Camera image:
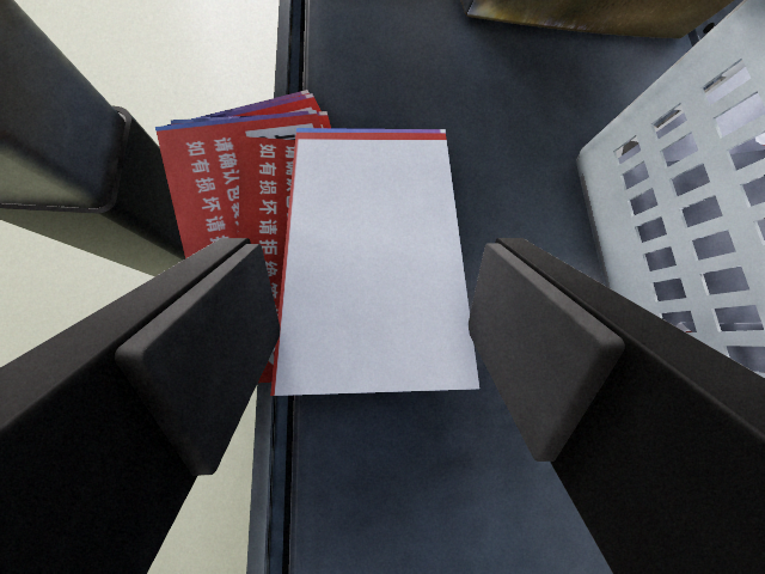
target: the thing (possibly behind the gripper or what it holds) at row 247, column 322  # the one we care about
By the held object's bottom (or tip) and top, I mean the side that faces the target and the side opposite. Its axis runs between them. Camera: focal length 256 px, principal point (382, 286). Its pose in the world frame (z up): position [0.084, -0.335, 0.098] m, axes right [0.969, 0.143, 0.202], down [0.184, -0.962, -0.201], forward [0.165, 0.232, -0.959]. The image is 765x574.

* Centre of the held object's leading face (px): (373, 238)
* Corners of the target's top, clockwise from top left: (238, 134), (386, 145), (409, 366), (233, 387)
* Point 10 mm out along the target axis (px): (321, 236)
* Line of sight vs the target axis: 20°
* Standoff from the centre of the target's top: 11.9 mm
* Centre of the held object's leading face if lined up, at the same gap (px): (321, 234)
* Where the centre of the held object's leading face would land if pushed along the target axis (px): (368, 250)
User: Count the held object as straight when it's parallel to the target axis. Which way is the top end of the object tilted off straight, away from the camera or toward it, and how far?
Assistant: Away from the camera, 5 degrees
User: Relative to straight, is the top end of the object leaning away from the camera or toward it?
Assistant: It leans 5 degrees away from the camera.
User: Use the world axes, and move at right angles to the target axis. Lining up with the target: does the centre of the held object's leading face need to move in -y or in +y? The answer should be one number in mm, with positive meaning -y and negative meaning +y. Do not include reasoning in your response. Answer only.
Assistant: 2.4
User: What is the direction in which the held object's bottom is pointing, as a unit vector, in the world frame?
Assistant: [0.18, -0.08, -0.98]
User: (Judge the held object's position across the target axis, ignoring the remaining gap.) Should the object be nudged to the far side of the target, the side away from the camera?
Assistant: No
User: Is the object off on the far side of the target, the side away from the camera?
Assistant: Yes
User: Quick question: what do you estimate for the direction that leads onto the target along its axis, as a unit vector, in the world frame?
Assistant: [0.00, 0.00, -1.00]
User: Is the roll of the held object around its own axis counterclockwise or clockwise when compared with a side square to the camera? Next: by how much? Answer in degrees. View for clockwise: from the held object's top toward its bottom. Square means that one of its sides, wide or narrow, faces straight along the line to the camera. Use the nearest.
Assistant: Counterclockwise, 1°
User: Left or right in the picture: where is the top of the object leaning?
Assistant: Left
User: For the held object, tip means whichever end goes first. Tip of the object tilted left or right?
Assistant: Right
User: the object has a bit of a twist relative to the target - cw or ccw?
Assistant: cw
